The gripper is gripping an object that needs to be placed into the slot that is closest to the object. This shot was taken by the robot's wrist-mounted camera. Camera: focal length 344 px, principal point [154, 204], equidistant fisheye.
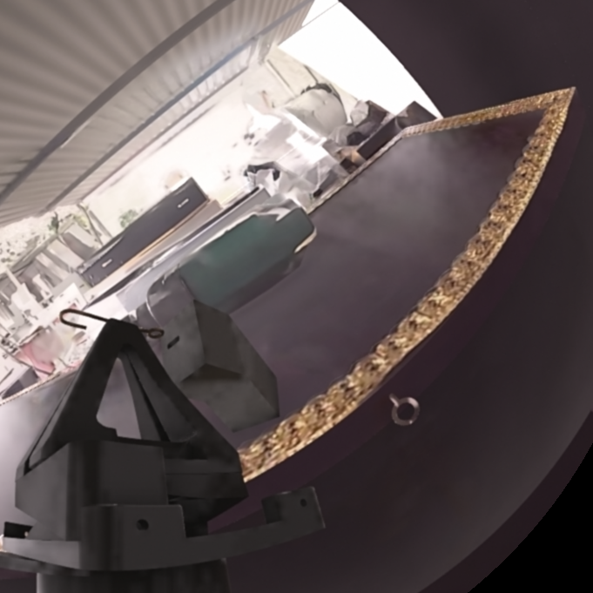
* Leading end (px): [163, 334]
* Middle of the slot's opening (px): [173, 342]
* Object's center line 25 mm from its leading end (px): [115, 323]
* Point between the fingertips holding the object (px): [121, 324]
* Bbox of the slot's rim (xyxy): [167, 335, 179, 349]
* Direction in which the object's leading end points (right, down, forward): [0.88, 0.34, 0.33]
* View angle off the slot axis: 57.4°
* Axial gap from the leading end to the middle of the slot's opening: 6.6 mm
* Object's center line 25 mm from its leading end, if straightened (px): [118, 317]
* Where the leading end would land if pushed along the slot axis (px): [174, 338]
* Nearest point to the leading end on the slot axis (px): [162, 338]
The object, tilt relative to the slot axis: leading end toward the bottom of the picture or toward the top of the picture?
Up
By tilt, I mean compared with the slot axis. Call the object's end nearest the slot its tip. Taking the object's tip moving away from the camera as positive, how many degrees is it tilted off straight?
-3.4°
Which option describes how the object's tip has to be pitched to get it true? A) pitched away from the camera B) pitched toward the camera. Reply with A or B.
A
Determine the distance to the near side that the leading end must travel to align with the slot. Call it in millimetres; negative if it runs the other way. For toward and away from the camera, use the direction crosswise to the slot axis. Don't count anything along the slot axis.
+0.5
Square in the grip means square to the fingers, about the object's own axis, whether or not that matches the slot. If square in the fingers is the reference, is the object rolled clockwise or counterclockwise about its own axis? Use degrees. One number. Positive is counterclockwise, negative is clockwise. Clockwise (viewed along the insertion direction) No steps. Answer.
-0.5
